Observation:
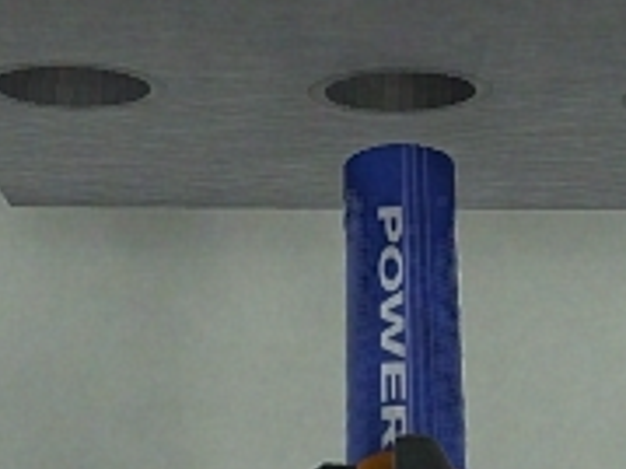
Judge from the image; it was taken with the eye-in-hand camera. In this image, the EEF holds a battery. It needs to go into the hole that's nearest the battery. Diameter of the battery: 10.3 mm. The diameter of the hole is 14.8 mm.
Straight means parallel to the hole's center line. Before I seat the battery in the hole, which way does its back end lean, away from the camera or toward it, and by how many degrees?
Toward the camera, by 11.3 degrees.
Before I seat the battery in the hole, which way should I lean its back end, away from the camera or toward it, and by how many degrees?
Away from the camera, by 11.3 degrees.
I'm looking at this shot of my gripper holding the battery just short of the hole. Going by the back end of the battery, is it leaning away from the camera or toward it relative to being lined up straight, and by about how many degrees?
Toward the camera, 11.3°
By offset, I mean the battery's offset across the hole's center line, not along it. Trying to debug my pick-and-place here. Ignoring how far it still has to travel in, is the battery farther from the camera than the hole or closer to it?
Closer
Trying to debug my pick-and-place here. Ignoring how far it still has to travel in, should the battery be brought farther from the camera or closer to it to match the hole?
Farther
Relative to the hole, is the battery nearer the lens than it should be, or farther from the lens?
Nearer
